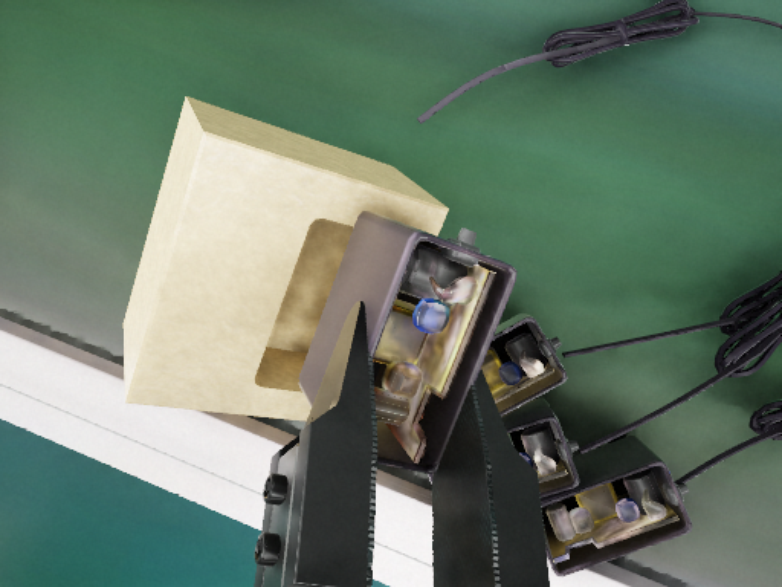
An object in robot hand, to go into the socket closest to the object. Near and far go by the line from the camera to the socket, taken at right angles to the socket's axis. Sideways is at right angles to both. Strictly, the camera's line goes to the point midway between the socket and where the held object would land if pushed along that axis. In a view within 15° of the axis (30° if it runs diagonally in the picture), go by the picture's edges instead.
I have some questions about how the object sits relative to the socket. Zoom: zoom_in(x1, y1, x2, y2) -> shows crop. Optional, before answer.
zoom_in(160, 130, 580, 550)
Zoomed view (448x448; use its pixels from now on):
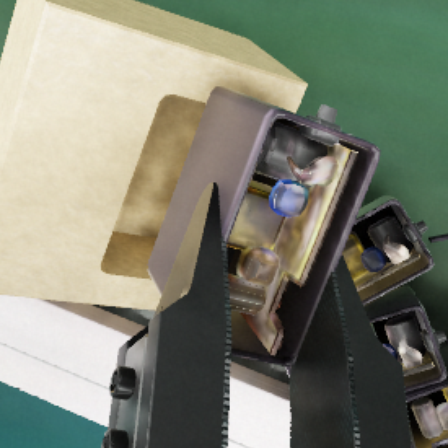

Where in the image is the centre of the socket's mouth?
[180, 196]

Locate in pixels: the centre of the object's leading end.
[224, 192]

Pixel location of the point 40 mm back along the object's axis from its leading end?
[285, 245]

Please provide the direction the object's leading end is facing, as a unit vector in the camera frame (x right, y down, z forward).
[-0.33, -0.23, 0.92]

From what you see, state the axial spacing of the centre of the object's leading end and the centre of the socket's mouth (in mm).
8.6 mm

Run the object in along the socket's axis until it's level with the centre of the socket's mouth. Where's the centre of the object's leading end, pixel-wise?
[213, 177]

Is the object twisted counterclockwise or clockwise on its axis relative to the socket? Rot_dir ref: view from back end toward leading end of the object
Clockwise

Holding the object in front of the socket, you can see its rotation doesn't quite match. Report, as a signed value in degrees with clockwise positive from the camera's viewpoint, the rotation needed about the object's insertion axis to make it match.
-3 degrees

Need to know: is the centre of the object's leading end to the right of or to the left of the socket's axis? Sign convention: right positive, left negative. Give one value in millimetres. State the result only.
10.0

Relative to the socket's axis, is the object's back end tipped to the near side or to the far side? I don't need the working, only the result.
Near side

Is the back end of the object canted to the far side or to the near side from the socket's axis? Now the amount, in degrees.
Near side, 13°

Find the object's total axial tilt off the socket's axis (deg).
13°
